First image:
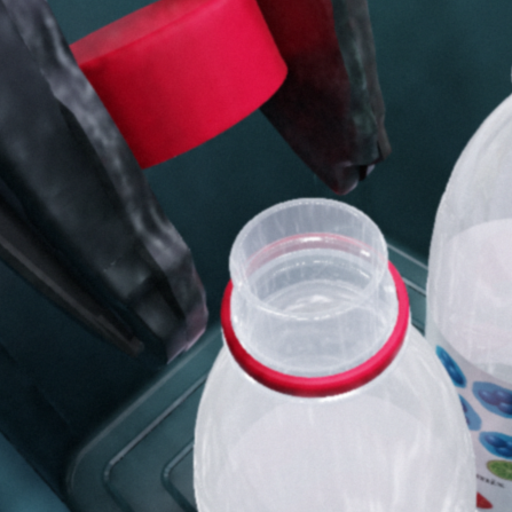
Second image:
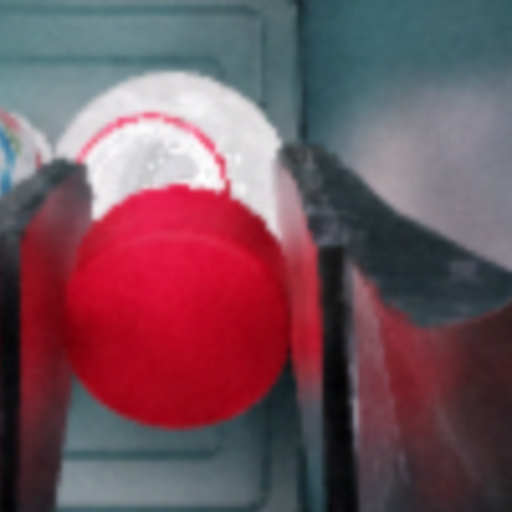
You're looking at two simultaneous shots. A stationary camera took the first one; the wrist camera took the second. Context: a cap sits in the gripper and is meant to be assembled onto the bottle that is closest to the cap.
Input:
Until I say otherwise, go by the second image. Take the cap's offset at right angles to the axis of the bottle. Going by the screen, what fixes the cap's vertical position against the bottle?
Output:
Bring it higher
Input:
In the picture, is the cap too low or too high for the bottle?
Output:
It's too low in the picture.
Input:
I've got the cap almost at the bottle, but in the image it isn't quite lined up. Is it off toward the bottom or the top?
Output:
bottom
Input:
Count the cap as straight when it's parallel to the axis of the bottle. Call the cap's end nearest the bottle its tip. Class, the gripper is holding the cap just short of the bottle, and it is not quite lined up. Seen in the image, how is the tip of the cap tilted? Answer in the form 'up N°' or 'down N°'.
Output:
up 25°
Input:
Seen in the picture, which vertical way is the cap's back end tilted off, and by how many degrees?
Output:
Down, 25°
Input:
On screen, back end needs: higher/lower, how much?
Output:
Higher, 25°
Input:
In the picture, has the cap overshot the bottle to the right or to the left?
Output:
It has overshot to the right.
